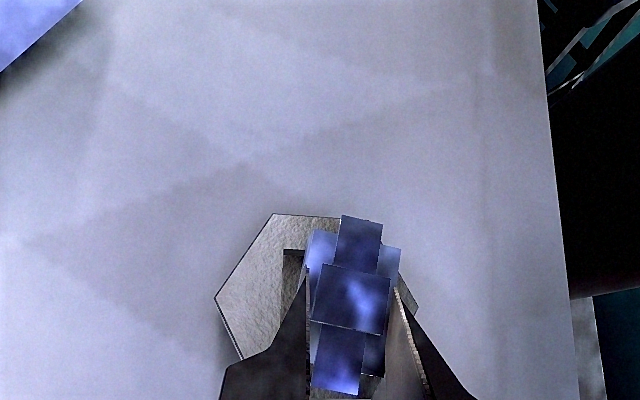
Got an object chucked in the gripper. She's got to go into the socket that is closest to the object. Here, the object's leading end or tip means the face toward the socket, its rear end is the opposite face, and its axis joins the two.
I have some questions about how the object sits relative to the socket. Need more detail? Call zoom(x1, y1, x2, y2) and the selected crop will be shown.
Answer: zoom(210, 120, 490, 400)
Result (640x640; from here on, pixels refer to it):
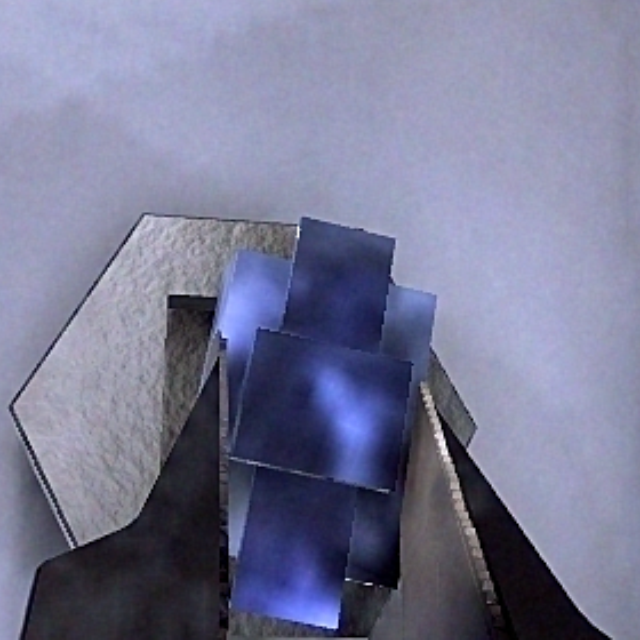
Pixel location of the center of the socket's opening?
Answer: (251, 416)
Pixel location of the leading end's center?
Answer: (293, 422)
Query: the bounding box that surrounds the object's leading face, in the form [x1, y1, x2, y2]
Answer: [167, 270, 407, 584]
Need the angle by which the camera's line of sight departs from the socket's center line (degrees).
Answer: 11.8°
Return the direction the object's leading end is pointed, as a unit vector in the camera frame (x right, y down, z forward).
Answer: [-0.18, 0.30, 0.94]
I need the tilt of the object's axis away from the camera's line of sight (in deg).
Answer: 13.5°
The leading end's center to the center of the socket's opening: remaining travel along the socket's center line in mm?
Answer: Can't tell exactly when looking along the axis: roughly 8 to 21 mm. A side view would settle it.
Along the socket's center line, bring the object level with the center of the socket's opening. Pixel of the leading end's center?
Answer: (260, 442)
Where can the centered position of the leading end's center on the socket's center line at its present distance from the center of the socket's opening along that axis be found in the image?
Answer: (282, 393)
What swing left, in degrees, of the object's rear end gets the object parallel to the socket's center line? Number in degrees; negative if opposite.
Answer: 0.8
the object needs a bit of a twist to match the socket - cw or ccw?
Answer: ccw
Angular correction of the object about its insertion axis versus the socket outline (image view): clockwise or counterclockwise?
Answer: counterclockwise
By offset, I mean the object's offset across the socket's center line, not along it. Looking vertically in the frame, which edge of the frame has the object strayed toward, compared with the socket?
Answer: The bottom edge
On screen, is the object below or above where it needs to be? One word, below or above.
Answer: below
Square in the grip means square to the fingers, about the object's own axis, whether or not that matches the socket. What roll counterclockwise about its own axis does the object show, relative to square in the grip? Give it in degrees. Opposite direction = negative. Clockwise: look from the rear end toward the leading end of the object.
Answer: 0.0
